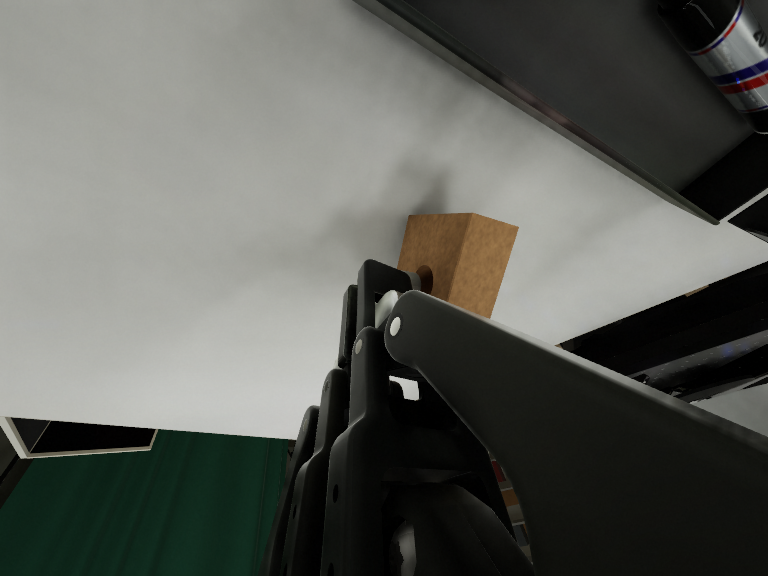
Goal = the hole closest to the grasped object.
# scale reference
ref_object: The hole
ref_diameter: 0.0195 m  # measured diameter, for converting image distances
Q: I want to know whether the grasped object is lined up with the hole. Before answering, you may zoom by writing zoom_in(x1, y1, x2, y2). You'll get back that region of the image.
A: zoom_in(370, 230, 470, 330)
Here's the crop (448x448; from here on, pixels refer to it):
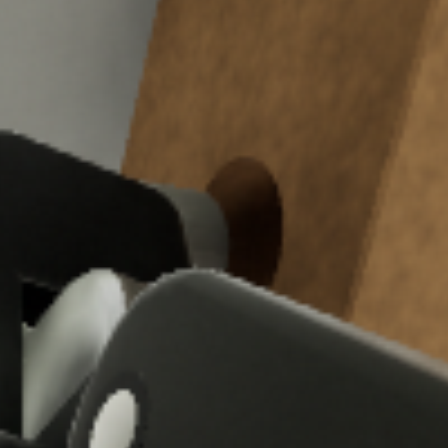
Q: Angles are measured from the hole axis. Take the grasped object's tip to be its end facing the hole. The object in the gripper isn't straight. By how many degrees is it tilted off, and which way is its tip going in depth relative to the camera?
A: 13°, tip away from the camera
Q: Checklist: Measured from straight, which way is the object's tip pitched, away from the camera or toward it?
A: The tip is pitched 13° away from the camera.
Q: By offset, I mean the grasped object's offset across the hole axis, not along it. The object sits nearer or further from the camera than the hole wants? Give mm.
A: Further, 3.4 mm.
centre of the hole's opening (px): [232, 242]
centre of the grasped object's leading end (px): [186, 252]
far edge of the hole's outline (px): [190, 237]
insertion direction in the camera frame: [0.92, 0.12, 0.38]
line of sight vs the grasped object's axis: 49 degrees
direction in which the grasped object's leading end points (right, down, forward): [0.82, 0.09, 0.57]
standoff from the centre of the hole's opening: 3.7 mm
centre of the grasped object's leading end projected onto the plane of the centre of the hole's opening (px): [214, 256]
